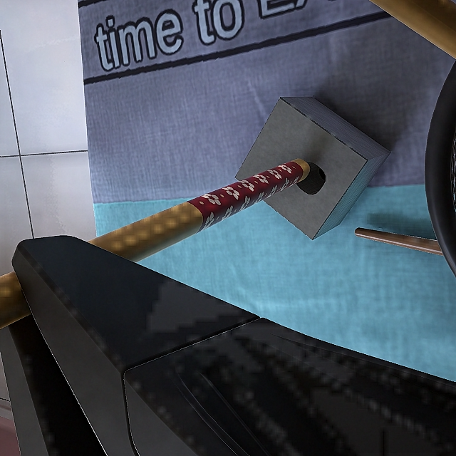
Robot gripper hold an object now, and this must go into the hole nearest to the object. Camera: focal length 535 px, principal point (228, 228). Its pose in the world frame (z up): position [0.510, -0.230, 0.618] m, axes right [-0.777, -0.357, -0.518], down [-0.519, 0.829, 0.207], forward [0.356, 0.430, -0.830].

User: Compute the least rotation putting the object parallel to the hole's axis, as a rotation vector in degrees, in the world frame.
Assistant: [-1, 5, 0]
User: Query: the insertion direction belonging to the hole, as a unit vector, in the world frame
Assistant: [0.00, 0.00, -1.00]
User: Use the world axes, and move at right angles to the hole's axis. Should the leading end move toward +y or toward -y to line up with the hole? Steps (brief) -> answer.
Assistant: Move toward the bottom of the picture ≈ 4.5 mm, along [-0.71, 0.71, 0.00]
Move further from the camera ≈ -1.2 mm, along [0.71, 0.71, 0.00]
y: 4.5 × 0.71 + -1.2 × 0.71 = 2.3 mm
Answer: +y
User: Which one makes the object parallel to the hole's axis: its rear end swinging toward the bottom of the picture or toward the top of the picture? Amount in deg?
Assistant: 3° up
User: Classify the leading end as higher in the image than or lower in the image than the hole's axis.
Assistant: higher
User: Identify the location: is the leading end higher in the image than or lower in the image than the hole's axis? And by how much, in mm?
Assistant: 4.5 mm higher
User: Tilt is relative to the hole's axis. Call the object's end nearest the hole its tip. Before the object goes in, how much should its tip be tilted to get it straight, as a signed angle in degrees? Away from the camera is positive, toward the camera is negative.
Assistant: -4°
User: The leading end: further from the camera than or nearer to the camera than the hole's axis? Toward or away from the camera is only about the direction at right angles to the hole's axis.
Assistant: further
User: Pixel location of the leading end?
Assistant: (300, 169)
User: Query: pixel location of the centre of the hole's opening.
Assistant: (310, 178)
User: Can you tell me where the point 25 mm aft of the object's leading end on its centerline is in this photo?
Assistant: (276, 179)
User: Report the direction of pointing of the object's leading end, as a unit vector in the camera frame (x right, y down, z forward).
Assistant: [0.44, -0.24, 0.86]
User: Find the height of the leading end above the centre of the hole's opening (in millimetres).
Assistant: 3.2
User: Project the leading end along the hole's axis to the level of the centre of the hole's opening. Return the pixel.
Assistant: (303, 168)
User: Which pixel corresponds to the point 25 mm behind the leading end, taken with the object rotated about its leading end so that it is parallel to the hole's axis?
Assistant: (270, 177)
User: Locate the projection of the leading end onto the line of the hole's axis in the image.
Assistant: (306, 179)
